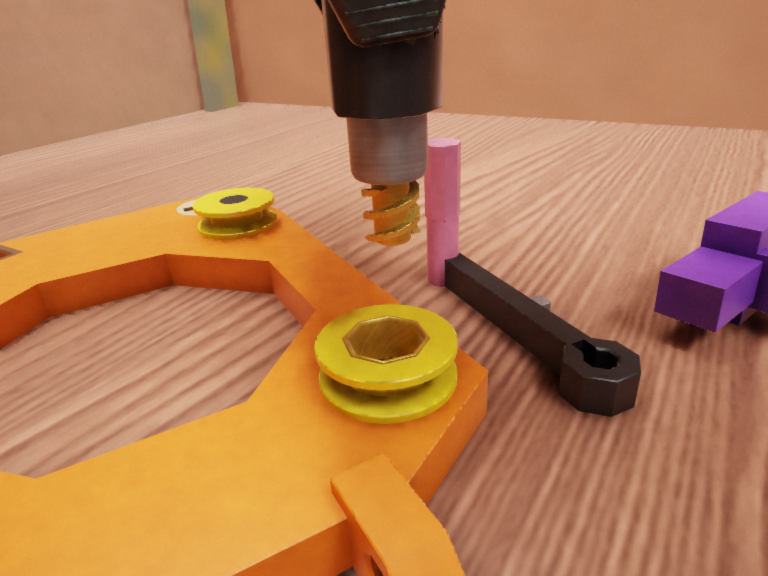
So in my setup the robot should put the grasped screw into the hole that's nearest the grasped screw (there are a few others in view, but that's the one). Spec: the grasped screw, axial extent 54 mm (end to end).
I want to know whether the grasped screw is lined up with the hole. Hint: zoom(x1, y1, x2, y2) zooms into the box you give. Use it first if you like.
zoom(210, 0, 630, 420)
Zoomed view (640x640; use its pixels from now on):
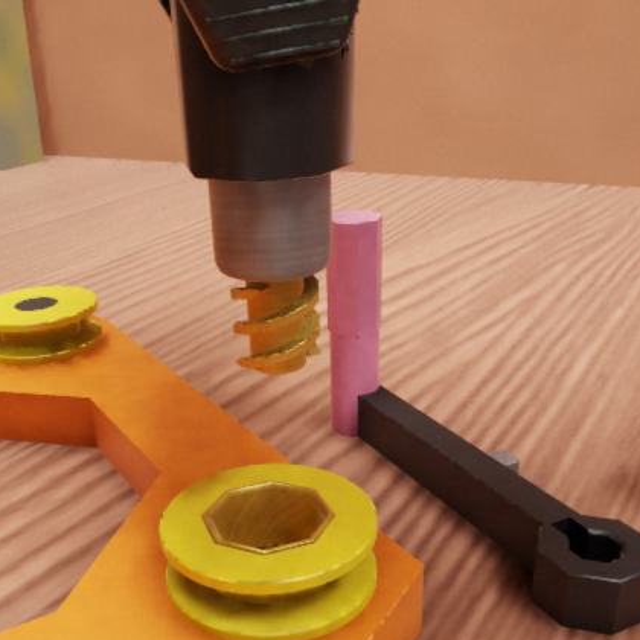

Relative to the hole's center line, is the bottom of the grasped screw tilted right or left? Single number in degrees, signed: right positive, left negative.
0

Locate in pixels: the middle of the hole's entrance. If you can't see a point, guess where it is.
(267, 513)

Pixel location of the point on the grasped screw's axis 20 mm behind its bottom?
(271, 225)

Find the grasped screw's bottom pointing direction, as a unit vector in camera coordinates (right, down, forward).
[0.05, 0.88, 0.47]

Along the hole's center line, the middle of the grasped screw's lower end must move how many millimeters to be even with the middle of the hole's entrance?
24.4 mm

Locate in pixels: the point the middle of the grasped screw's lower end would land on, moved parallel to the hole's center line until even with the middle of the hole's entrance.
(285, 507)
